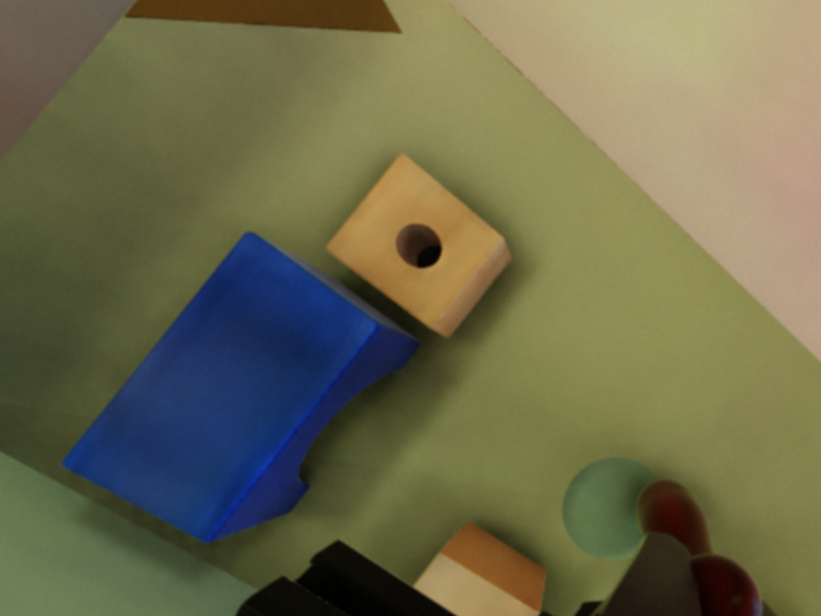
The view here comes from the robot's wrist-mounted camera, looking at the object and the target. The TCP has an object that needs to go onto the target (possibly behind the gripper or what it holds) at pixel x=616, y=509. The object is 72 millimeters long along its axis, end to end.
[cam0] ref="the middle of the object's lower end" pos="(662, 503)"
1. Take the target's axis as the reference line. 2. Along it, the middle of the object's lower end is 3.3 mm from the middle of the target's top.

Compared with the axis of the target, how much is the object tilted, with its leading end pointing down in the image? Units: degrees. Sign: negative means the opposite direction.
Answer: -4

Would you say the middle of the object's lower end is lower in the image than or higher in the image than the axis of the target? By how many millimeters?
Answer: 2.0 mm higher

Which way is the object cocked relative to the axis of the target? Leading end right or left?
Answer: right

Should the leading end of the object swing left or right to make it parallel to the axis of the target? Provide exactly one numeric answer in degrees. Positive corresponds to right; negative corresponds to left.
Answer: -4
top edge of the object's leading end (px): (663, 477)
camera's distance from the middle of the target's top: 14.1 cm
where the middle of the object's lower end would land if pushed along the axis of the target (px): (660, 501)
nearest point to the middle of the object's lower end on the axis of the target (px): (617, 512)
